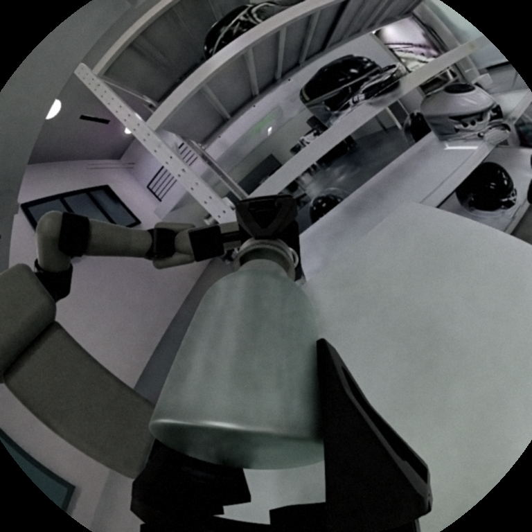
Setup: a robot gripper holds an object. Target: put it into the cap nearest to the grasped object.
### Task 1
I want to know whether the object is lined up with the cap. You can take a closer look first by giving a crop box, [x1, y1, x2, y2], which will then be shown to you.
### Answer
[130, 210, 420, 500]
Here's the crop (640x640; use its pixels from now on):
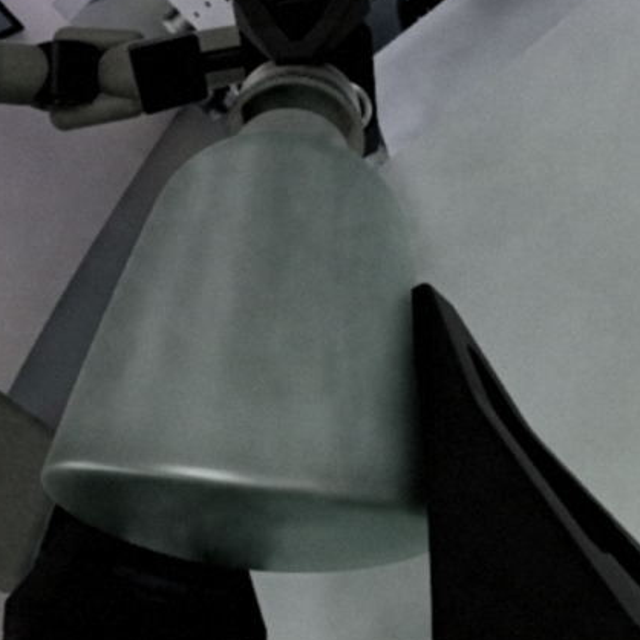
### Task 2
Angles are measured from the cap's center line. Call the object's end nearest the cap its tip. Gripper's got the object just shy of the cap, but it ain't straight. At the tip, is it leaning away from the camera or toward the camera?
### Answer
Toward
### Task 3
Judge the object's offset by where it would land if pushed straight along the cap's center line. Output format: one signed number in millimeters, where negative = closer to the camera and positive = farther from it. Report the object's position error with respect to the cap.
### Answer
3.4
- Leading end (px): [290, 161]
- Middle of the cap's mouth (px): [293, 143]
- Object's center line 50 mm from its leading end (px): [277, 262]
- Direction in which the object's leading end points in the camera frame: [0.05, -0.47, 0.88]
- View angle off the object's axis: 33°
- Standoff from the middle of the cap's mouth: 7.3 mm
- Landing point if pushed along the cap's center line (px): [291, 152]
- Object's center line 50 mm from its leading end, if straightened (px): [278, 253]
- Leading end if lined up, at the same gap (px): [292, 153]
